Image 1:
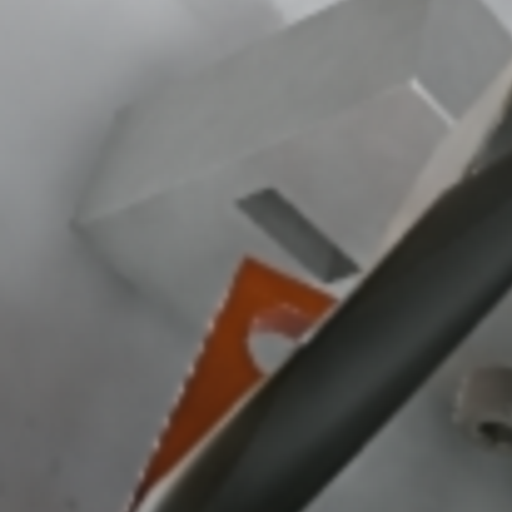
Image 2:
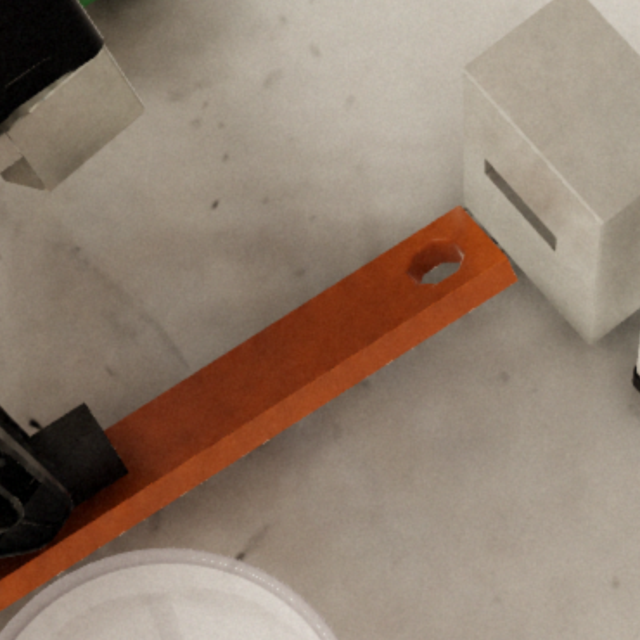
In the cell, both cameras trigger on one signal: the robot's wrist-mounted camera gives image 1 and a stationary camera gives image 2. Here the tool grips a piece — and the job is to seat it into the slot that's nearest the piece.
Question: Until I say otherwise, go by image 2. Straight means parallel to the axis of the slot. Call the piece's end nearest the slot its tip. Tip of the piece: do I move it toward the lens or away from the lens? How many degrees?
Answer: Away from the lens, 4.6°
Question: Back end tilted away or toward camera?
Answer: away
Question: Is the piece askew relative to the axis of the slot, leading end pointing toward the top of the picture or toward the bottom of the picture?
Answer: down
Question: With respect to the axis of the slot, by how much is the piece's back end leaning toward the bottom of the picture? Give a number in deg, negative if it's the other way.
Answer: -5.0
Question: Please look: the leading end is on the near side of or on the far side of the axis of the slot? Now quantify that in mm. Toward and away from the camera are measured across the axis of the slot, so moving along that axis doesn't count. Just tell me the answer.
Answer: 2.5 mm to the near side
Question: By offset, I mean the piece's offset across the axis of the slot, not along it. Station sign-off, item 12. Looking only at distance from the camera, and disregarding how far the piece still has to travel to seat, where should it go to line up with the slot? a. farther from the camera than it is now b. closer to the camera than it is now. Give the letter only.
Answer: a
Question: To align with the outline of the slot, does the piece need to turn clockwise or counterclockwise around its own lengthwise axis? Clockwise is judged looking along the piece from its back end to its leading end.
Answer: clockwise
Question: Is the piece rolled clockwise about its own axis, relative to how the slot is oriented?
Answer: no
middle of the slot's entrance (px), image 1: [299, 237]
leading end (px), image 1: [304, 297]
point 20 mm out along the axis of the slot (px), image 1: [275, 330]
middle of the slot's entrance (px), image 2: [520, 205]
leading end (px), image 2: [488, 242]
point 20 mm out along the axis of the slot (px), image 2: [451, 257]
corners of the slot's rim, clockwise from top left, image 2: [484, 157], [556, 238], [555, 252], [484, 173]
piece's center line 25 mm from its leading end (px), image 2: [395, 301]
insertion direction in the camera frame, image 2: [0.78, -0.60, 0.16]
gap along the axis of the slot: 11.6 mm
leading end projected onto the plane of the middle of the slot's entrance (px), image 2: [528, 211]
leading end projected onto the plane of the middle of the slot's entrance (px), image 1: [317, 244]
